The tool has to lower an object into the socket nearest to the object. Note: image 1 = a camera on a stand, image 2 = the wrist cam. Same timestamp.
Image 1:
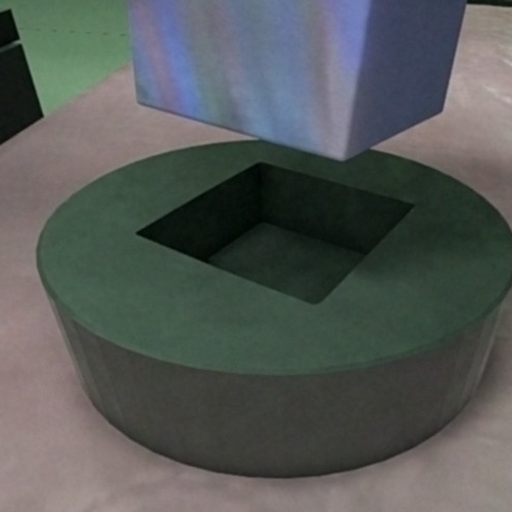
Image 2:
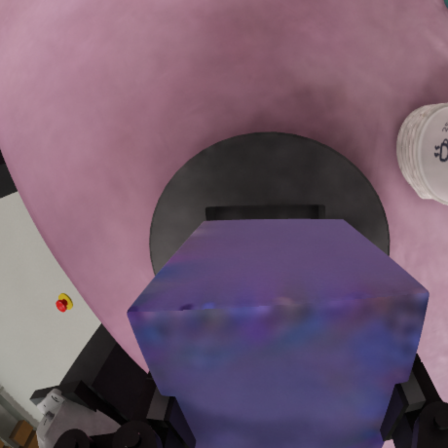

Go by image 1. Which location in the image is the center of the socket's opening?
[282, 219]
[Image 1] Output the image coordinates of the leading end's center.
[300, 110]
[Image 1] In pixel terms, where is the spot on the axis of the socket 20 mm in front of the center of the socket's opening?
[282, 159]
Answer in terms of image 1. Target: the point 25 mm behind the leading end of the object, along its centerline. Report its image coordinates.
[307, 6]
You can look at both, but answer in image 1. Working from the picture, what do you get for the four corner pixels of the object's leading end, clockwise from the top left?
[125, 104], [273, 76], [450, 115], [344, 163]
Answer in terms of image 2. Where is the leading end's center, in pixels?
[277, 288]
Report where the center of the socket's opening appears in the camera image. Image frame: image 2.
[268, 263]
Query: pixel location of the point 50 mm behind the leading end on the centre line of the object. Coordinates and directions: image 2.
[279, 353]
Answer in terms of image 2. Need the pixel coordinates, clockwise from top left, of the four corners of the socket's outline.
[204, 207], [329, 204], [321, 311], [218, 312]
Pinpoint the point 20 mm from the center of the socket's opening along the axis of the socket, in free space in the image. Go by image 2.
[268, 279]
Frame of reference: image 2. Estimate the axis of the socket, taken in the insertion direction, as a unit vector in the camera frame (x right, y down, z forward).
[-0.01, -0.46, 0.89]
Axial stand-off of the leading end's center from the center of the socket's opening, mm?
35 mm
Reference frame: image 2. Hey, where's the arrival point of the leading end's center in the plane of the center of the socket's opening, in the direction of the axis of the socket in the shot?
[276, 259]
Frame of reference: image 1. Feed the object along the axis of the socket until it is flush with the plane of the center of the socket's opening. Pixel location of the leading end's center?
[299, 219]
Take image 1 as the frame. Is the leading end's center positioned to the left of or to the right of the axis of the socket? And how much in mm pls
Right, 6 mm
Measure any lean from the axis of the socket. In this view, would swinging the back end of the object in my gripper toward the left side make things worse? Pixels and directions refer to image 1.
No
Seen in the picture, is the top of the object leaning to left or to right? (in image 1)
right
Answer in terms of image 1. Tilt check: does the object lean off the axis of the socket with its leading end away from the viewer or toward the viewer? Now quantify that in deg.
Toward, 4 degrees
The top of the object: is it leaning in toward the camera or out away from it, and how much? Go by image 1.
Out away from the camera, 4 degrees
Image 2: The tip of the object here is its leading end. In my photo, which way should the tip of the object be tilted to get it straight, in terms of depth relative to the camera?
Toward the camera
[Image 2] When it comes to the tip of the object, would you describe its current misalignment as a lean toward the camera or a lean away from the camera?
Away
